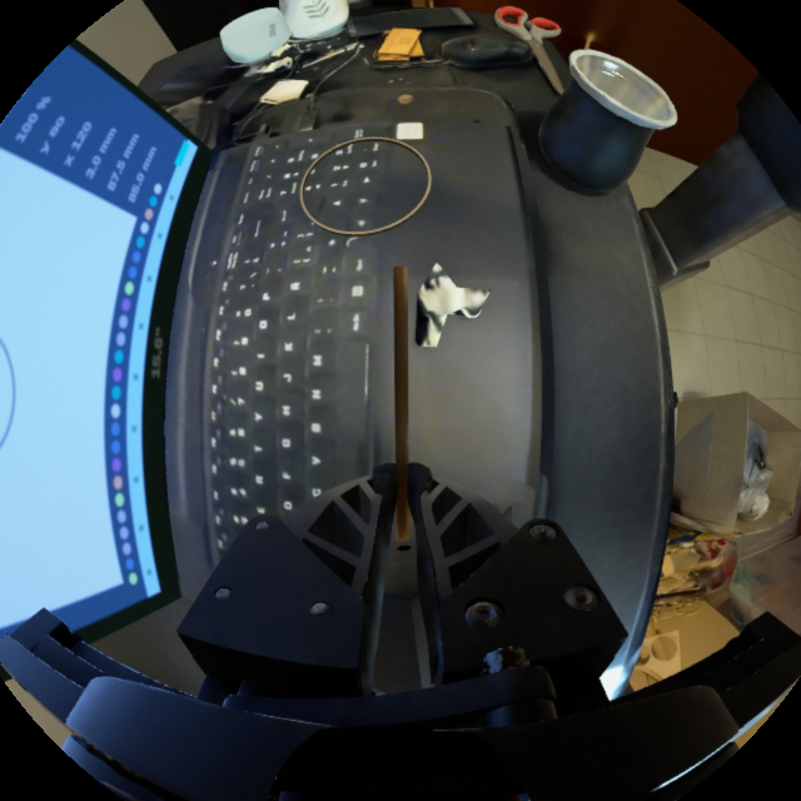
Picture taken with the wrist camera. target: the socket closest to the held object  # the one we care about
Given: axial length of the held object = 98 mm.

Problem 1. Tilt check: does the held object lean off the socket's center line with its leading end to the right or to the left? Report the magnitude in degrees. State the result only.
left, 5°

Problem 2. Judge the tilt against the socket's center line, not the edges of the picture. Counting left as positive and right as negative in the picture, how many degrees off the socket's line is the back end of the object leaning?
-5°

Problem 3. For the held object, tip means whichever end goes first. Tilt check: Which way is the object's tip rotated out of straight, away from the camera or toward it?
The tip is rotated 11° away from the camera.

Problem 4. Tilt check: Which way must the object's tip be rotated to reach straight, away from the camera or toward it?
The tip must be rotated 11° toward the camera.

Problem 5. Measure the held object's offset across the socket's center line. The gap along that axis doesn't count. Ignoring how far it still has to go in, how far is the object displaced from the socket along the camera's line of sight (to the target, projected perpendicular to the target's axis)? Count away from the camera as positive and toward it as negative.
+2 mm

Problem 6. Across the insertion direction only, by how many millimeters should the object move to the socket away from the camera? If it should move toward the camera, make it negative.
-2 mm
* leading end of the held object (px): x=402, y=537
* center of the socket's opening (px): x=404, y=547
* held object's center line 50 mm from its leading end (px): x=401, y=408
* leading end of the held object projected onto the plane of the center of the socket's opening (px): x=403, y=545
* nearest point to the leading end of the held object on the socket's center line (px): x=403, y=539
